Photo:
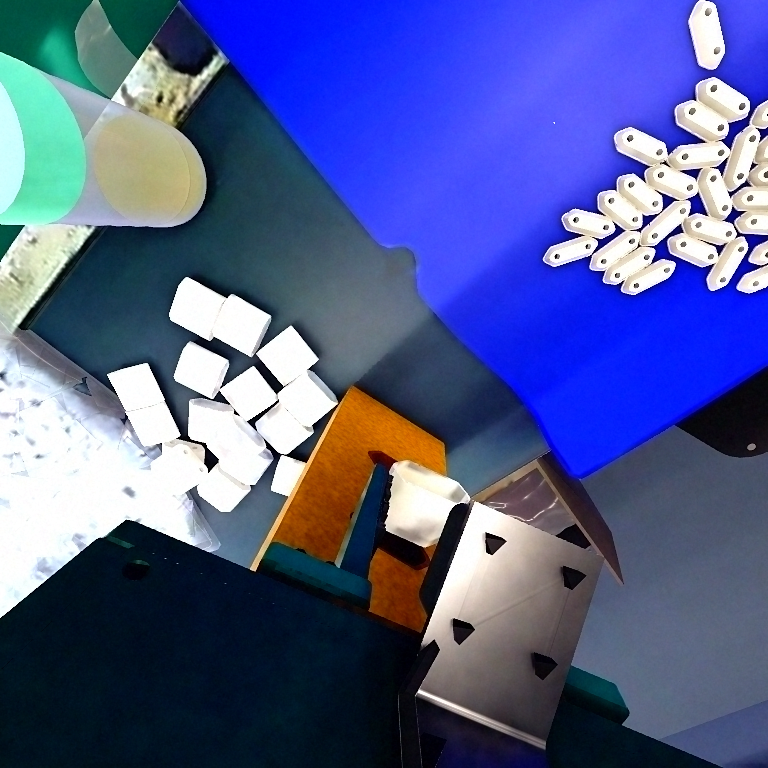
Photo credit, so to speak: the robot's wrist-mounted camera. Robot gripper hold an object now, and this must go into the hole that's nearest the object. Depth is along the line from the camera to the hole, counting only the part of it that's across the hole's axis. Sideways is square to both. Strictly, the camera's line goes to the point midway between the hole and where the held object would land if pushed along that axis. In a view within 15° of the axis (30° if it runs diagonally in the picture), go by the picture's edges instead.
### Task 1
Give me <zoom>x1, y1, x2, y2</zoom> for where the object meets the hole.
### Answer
<zoom>320, 480, 460, 620</zoom>
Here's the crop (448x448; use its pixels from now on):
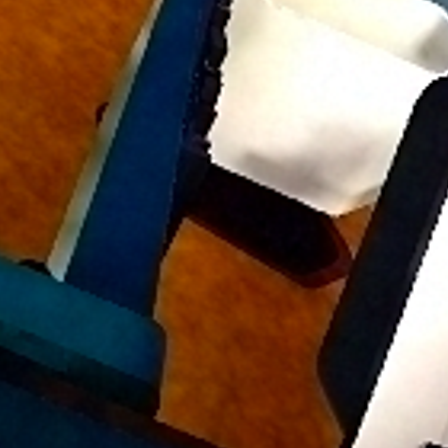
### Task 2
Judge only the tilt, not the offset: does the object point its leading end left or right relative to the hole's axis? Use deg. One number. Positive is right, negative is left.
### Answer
4
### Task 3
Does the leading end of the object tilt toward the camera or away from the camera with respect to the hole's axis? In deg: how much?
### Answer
Away, 13°
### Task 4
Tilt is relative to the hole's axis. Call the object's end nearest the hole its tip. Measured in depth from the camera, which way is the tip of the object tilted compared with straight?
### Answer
Away from the camera
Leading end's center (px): [264, 147]
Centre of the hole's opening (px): [226, 188]
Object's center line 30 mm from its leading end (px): [353, 11]
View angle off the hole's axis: 54°
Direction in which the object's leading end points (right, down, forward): [-0.37, 0.77, 0.52]
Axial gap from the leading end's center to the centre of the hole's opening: 10 mm
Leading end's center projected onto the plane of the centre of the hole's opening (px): [227, 190]
